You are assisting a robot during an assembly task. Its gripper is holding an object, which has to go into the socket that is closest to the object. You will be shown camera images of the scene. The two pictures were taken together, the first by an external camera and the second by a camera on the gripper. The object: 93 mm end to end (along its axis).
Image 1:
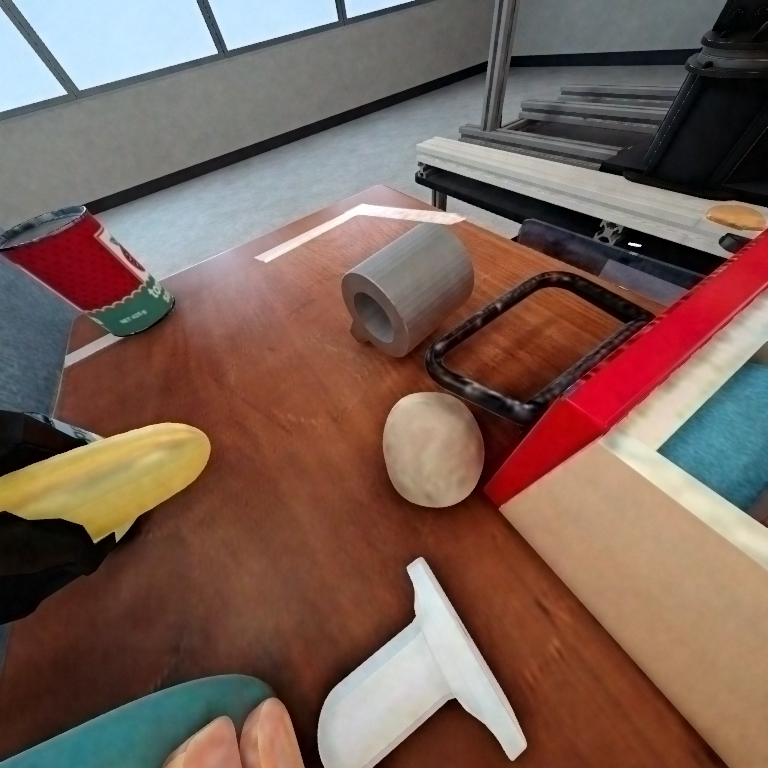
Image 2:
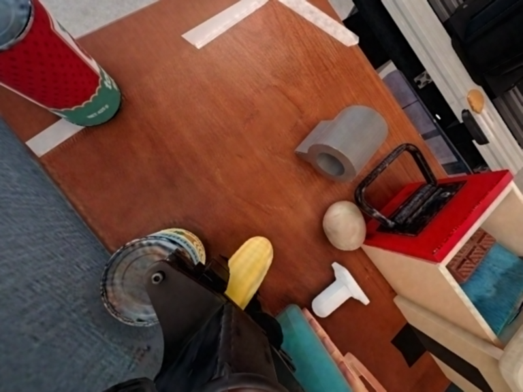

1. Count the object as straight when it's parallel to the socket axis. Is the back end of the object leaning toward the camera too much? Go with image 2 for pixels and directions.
Yes
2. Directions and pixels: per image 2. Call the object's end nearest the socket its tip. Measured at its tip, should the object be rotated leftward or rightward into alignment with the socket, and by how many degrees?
Rightward, 4°
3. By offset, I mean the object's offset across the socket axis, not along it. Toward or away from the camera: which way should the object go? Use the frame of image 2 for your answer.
Away from the camera
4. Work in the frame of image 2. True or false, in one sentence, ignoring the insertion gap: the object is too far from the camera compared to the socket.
False, it is not too far from the camera.
